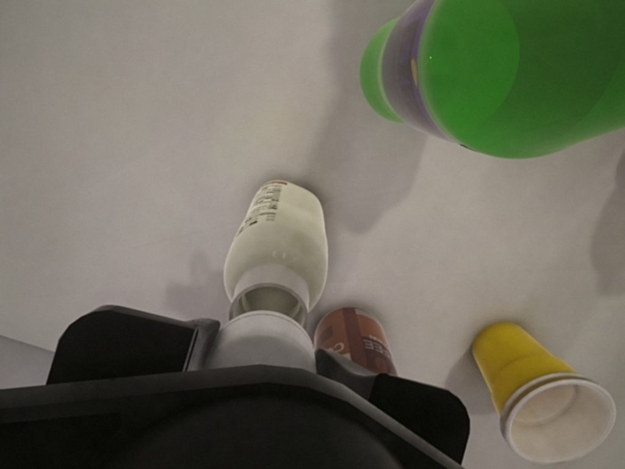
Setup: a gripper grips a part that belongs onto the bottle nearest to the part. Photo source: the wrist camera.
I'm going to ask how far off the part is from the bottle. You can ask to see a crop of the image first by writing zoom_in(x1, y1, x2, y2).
zoom_in(180, 250, 390, 460)
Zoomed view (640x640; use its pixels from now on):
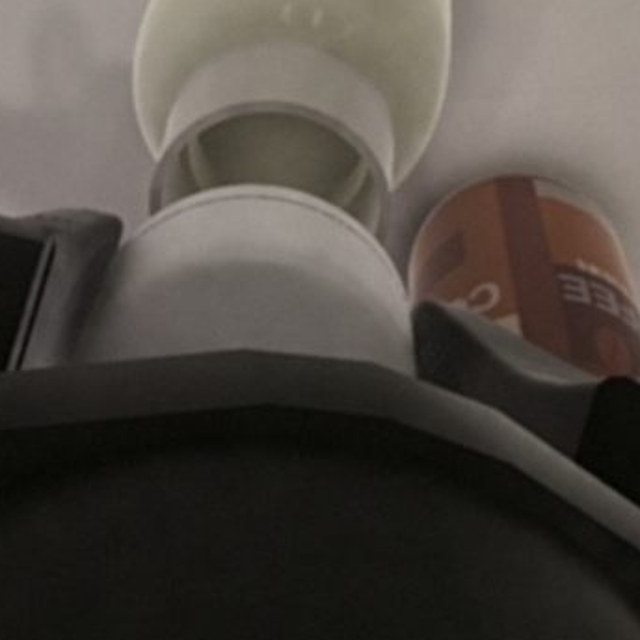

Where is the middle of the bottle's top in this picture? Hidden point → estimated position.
(270, 208)

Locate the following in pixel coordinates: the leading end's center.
(251, 337)

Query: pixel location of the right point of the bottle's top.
(391, 224)

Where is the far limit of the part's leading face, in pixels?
(229, 483)

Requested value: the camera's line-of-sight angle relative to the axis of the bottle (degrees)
33 degrees

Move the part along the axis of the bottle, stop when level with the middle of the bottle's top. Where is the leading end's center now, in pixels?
(266, 235)

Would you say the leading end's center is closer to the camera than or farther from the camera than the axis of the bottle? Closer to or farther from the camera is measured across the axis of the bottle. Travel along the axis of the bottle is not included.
farther

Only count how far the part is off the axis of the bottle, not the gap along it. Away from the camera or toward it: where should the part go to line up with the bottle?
Toward it

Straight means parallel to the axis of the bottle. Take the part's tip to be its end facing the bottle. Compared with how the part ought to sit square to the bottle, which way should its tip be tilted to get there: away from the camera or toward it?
Toward it

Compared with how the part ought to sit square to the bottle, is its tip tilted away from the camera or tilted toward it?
Away from the camera
